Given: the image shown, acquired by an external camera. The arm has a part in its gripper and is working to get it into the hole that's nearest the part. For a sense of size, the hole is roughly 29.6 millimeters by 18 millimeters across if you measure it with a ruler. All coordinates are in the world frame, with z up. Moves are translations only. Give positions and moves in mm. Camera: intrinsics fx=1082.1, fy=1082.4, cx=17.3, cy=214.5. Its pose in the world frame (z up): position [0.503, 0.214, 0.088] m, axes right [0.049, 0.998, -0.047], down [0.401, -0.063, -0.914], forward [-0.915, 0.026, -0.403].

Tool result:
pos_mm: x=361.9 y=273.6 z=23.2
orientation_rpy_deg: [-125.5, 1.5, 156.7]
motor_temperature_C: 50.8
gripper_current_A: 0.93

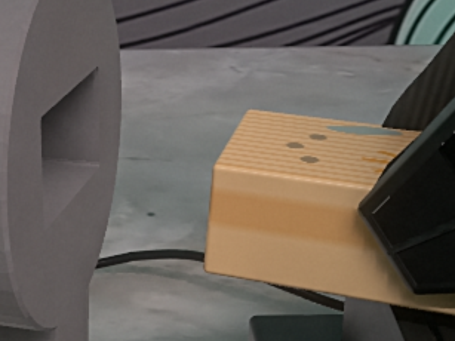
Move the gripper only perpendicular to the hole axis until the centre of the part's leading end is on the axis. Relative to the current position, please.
x=-0.5 y=0.2 z=4.6
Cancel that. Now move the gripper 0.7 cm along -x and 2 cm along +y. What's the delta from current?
x=-7.0 y=20.0 z=0.0
